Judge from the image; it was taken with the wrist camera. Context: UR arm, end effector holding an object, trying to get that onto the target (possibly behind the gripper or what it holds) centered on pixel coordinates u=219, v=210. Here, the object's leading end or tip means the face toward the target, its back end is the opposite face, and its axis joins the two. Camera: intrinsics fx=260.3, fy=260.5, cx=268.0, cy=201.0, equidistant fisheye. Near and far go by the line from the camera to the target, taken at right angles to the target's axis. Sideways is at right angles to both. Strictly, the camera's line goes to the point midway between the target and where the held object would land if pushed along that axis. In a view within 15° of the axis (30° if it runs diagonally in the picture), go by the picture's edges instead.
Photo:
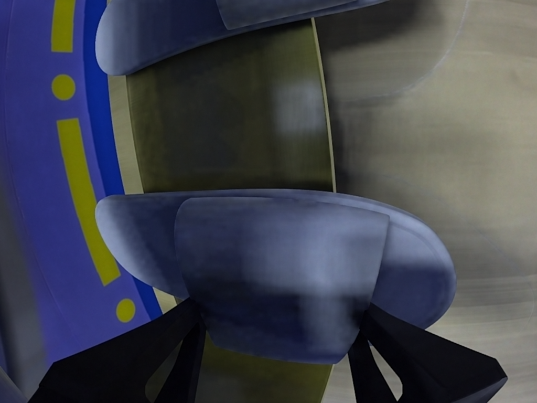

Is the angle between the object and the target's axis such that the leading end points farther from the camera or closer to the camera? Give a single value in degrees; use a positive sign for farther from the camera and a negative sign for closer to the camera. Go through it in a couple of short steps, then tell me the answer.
If it were straight, the object would be seen about 45° from end-on
It's seen about 53° from end-on
Its back end leans 53 - 45 = 8° farther from the camera, so its leading end points closer to the camera
Answer: -8

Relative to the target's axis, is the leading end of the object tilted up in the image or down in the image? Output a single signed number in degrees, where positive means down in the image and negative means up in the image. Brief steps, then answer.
Leading end at x=224, y=260
30 mm back along its center line: x=197, y=293
If it were straight, that would be at x=196, y=286
The difference has a component of 7.7 px down in the image
At about 1.8 px/mm, that's 7.7 / 1.8 = 4.3 mm
Its back end leans asin(4.3 / 30) = 8° that way, so its leading end points up in the image
Answer: -8

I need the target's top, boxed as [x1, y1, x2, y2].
[125, 10, 336, 350]

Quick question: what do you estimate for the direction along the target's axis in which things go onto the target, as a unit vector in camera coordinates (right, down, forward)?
[0.38, -0.29, 0.88]

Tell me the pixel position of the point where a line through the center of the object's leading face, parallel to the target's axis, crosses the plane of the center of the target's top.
x=238, y=248
